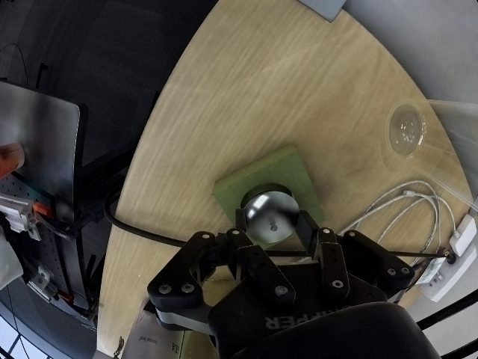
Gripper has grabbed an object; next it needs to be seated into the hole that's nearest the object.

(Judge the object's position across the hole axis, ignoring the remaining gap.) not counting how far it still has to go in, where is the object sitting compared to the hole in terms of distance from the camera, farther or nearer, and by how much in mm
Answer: nearer, 4.8 mm

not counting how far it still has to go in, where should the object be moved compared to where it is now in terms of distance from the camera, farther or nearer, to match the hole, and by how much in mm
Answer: farther, 4.8 mm
